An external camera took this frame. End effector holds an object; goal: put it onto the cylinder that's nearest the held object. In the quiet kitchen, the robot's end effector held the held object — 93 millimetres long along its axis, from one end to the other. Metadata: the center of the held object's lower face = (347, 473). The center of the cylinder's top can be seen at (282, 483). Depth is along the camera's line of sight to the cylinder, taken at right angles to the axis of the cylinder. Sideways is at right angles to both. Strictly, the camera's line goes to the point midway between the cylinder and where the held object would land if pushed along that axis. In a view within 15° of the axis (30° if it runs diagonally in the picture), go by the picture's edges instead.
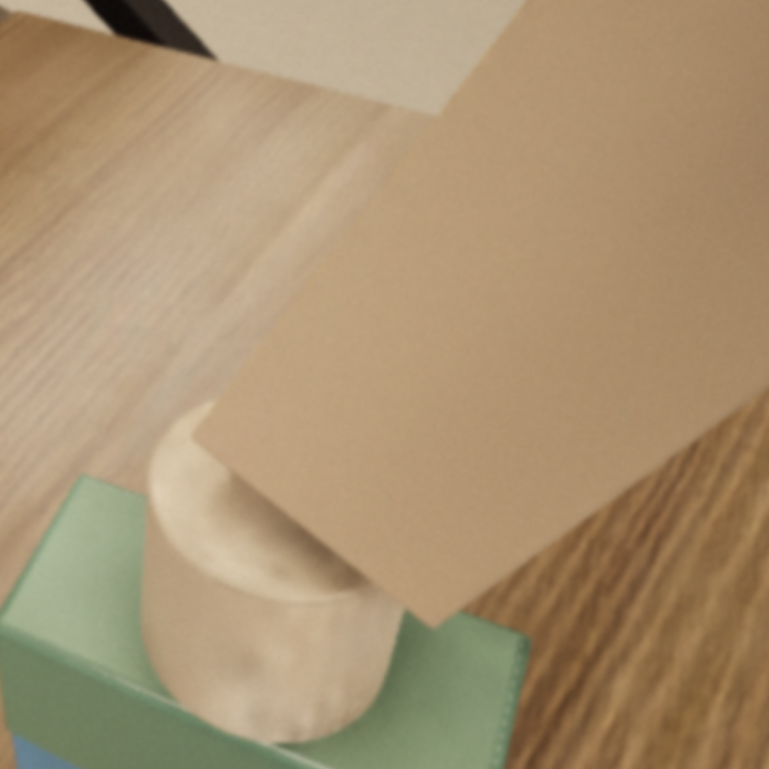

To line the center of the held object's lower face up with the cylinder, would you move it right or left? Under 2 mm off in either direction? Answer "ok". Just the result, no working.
left
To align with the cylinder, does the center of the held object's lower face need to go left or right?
left
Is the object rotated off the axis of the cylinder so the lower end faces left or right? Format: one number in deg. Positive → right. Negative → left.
-20
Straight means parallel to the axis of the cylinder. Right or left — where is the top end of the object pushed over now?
It is pushed over to the right.
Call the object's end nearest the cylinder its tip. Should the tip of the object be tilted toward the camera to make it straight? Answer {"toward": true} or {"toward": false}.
{"toward": true}
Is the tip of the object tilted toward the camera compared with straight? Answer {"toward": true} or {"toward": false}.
{"toward": false}
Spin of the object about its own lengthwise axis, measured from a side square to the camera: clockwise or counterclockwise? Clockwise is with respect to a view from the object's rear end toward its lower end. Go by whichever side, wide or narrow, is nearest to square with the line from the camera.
counterclockwise
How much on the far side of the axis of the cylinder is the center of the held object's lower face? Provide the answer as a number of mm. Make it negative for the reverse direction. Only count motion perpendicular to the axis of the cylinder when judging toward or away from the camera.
-3.8
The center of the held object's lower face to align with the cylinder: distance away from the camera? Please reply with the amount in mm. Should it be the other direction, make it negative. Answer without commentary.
3.8
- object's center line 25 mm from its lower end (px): (498, 329)
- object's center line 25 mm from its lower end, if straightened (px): (387, 290)
